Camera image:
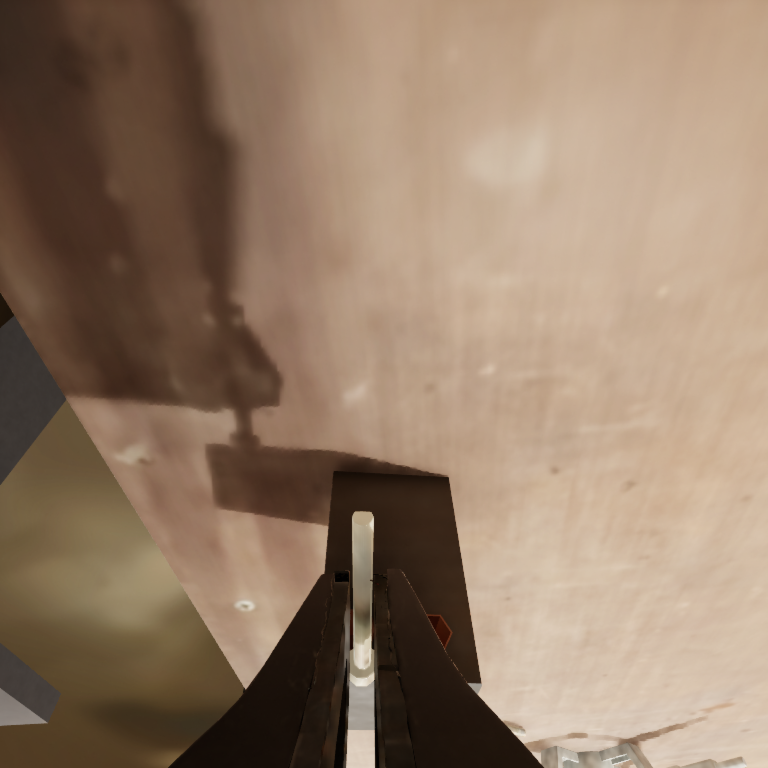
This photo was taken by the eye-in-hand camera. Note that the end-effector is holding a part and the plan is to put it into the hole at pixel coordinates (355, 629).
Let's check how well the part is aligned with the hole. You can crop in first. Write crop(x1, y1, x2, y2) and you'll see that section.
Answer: crop(240, 488, 520, 768)
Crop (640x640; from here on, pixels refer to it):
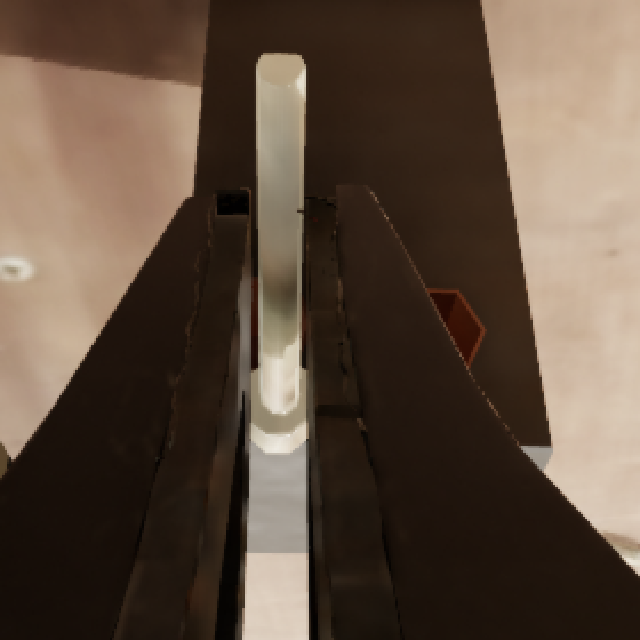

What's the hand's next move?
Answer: Tilt the part's back end 4.7° right and 6.3° to the near side, pivoting on its leading end. Move the part 2.6 mm left and 8.3 mm to the far side. Then slide it straight in.

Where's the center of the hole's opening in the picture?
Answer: x=264, y=323

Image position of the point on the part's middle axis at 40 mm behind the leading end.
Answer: x=282, y=97

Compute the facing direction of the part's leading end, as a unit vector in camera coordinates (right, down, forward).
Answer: [-0.03, 0.86, 0.51]

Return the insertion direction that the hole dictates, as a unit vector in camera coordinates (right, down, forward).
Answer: [-0.10, 0.79, 0.61]

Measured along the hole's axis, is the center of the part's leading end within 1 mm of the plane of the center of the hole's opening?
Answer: yes

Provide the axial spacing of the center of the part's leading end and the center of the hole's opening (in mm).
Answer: 0.9 mm

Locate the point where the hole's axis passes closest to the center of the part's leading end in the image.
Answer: x=264, y=318

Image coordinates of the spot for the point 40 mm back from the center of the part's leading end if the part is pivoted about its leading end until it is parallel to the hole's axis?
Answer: x=321, y=156

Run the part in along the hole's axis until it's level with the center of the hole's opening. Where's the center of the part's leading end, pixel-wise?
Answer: x=278, y=420

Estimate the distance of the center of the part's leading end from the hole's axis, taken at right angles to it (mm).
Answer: 8.7 mm

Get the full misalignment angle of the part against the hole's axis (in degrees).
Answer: 7.8°
